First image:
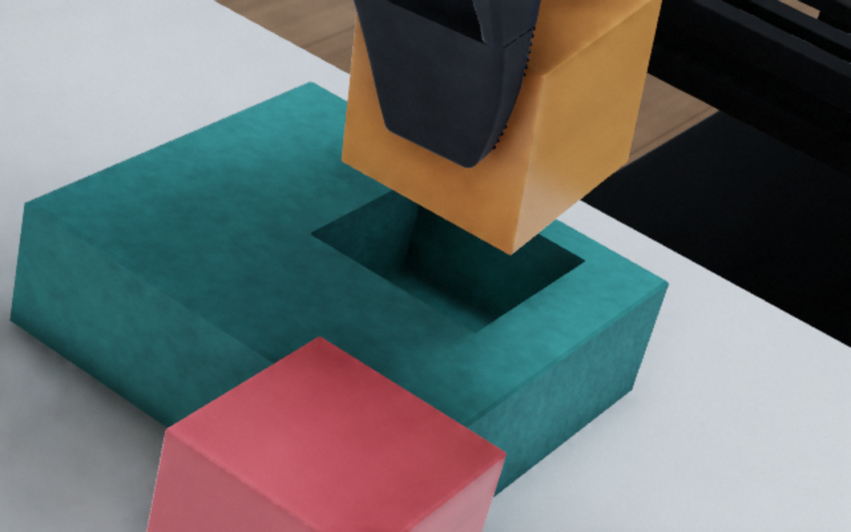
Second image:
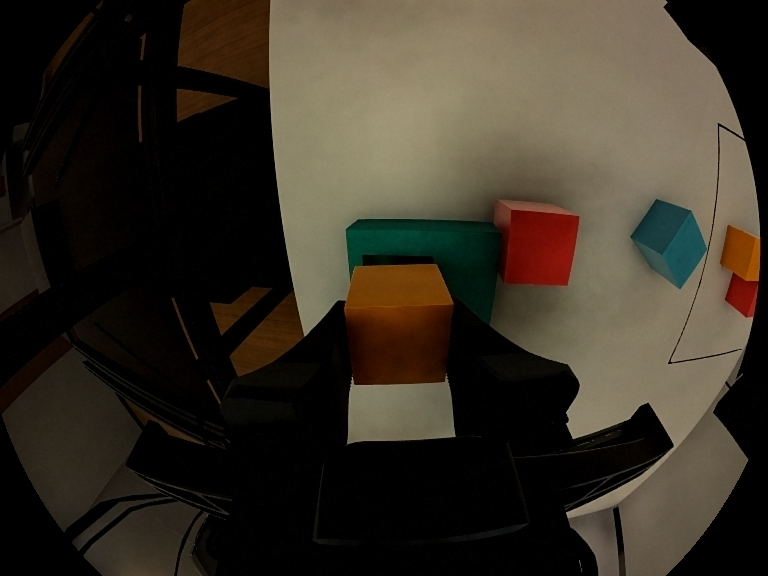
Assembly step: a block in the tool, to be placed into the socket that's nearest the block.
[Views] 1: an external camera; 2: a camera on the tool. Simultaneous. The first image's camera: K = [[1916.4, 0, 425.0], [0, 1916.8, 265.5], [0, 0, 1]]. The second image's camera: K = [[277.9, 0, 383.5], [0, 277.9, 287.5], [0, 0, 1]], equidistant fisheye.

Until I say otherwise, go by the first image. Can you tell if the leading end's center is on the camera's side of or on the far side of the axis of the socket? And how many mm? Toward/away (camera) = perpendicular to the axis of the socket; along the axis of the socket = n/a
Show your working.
The first image: leading end at (486, 162), socket at (450, 247)
The second image: leading end at (396, 300), socket at (397, 287)
Let g be the gap along the axis, d the offset away from the first image's camera, and s the offset to the right in the first image
s ≈ 2.4 mm
In the first image it looks 17.6 mm out along the axis: 0.85 g + 0.52 d = 17.6
In the second image it looks 1.3 mm across the axis (right is positive): -0.73 d - 0.68 s = 1.3
Solving: g = 23.2 mm, d = -4.0 mm
So: 4.0 mm to the camera's side
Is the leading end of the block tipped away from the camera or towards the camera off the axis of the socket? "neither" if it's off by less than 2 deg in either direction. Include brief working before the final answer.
Leading end at (486, 162)
10 mm back along its center line: (492, 120)
If it were straight, that would be at (498, 117)
The difference has a component of 3.4 px towards the camera
At about 2.45 px/mm, that's 3.4 / 2.45 = 1.4 mm
Its tail end leans asin(1.4 / 10) = 8° that way, so its leading end points away from the camera
So: away
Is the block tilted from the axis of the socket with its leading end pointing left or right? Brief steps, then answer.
Leading end at (486, 162)
10 mm back along its center line: (492, 120)
If it were straight, that would be at (498, 117)
The difference has a component of 4.6 px left
At about 5.29 px/mm, that's 4.6 / 5.29 = 0.9 mm
Its tail end leans asin(0.9 / 10) = 5° that way, so its leading end points right
So: right
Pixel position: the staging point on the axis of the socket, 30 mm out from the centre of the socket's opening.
(485, 118)
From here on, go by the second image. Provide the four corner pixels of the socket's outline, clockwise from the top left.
(362, 254), (433, 256), (431, 318), (366, 315)
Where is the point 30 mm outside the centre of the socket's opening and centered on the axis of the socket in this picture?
(390, 313)
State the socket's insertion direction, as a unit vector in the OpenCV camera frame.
[0.17, -0.43, 0.89]
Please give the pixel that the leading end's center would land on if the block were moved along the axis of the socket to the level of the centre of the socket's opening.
(402, 282)
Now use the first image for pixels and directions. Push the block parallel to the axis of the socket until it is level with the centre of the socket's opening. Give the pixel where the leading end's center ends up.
(459, 260)
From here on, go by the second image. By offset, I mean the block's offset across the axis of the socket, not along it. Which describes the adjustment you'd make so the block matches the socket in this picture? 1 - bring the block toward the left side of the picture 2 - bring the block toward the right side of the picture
1
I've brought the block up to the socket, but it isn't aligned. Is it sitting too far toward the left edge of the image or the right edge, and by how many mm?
The right edge, 1.3 mm
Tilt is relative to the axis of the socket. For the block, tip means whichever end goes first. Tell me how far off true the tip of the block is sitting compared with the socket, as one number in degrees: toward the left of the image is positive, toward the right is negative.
9°
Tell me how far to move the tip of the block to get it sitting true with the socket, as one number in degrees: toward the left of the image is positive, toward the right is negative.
-9°
